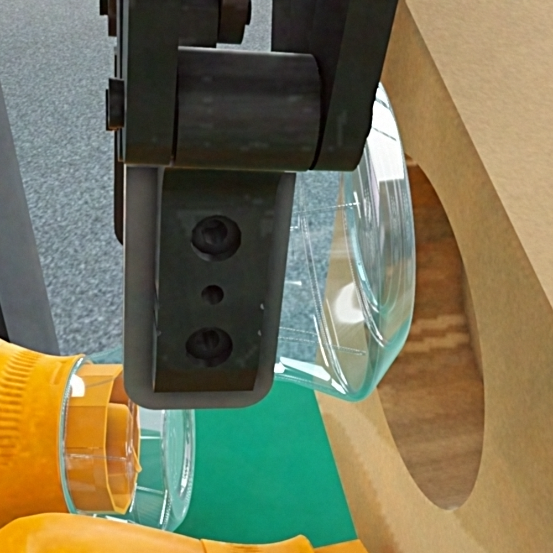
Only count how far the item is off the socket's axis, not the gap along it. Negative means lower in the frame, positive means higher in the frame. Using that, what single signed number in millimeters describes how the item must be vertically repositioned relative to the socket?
-22 mm

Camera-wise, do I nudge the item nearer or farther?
farther

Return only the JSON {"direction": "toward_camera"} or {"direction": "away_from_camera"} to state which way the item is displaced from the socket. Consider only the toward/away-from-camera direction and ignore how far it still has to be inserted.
{"direction": "toward_camera"}

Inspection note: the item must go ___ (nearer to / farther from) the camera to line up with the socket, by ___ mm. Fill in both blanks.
Farther from, 4 mm

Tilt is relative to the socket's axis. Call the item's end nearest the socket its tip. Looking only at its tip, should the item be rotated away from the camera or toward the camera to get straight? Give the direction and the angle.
Away from the camera, 3°

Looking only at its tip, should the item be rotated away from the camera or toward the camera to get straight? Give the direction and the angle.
Away from the camera, 3°
